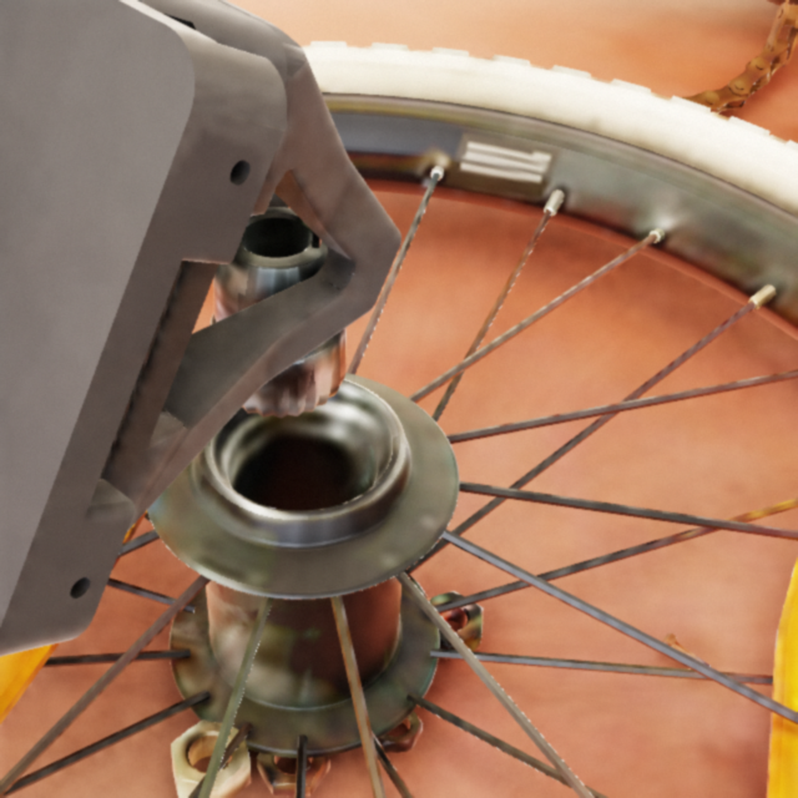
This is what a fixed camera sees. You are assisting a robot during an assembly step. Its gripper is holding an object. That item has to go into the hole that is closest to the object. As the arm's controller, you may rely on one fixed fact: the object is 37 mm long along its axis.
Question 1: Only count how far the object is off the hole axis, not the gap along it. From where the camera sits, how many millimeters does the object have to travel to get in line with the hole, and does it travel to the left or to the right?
3.8 mm, to the right
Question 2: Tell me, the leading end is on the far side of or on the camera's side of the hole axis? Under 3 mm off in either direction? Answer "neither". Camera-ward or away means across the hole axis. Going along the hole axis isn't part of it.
neither
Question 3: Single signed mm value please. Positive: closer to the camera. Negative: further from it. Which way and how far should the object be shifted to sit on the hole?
1.3
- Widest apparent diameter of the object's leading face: 129 px
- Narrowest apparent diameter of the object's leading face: 85 px
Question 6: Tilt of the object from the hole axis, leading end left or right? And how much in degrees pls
0°
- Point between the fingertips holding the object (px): [330, 238]
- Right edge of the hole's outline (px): [394, 437]
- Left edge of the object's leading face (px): [214, 379]
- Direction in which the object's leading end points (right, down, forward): [-0.04, 0.74, 0.67]
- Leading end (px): [279, 378]
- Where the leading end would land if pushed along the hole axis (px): [281, 435]
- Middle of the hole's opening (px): [302, 439]
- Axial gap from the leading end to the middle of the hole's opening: 14.3 mm
